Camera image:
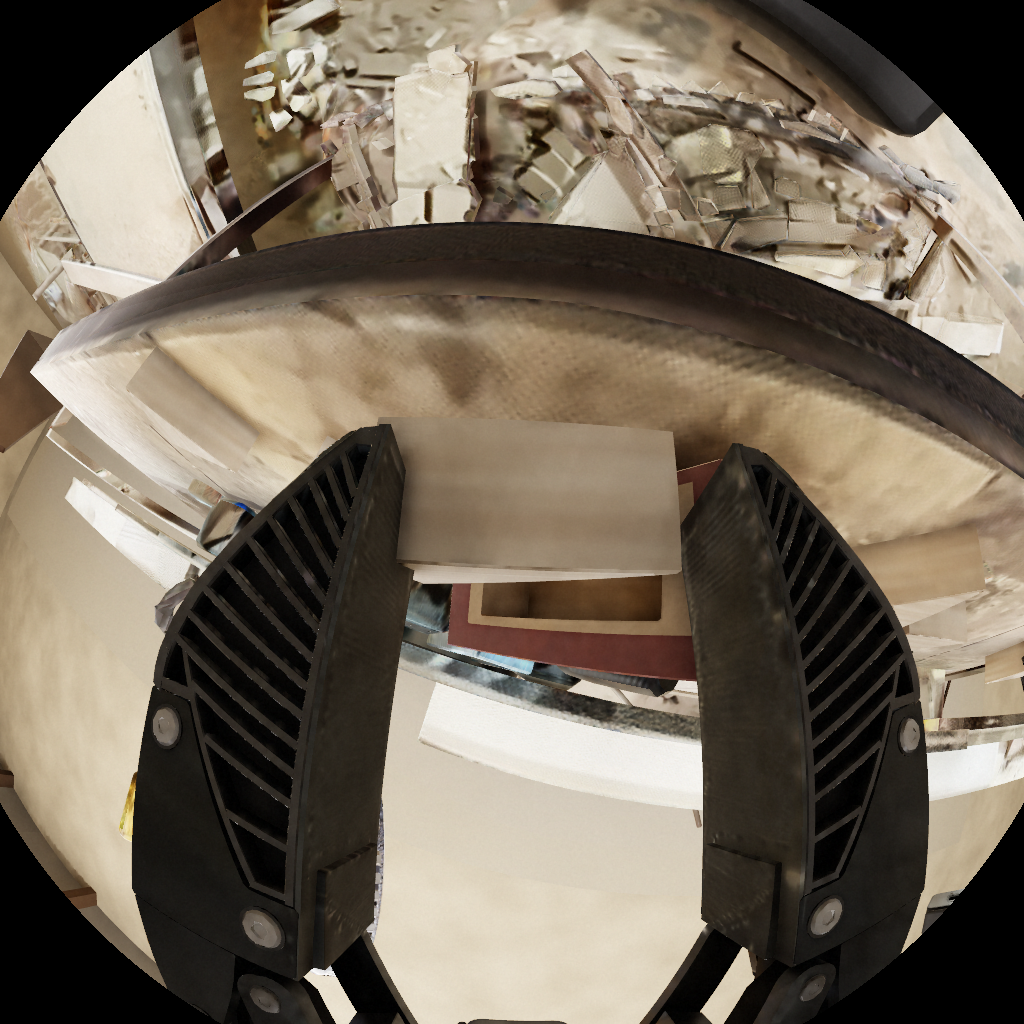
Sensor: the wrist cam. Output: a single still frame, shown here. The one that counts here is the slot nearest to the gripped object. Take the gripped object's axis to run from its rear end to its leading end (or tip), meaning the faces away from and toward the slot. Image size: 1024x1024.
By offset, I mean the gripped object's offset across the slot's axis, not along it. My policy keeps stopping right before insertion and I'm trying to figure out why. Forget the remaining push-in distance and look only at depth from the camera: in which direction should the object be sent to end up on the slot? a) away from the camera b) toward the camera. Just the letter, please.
a

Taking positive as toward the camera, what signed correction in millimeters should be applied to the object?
-18.1 mm

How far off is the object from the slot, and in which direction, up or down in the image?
9.4 mm up

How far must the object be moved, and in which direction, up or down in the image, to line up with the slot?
9.4 mm down

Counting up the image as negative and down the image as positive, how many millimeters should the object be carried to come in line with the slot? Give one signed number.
+9.4 mm

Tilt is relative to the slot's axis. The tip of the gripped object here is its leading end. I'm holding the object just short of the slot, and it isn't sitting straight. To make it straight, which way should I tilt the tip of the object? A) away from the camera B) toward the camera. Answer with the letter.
B

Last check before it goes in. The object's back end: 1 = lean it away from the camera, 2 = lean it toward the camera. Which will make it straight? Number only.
1

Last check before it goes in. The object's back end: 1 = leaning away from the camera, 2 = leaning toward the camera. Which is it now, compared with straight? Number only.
2
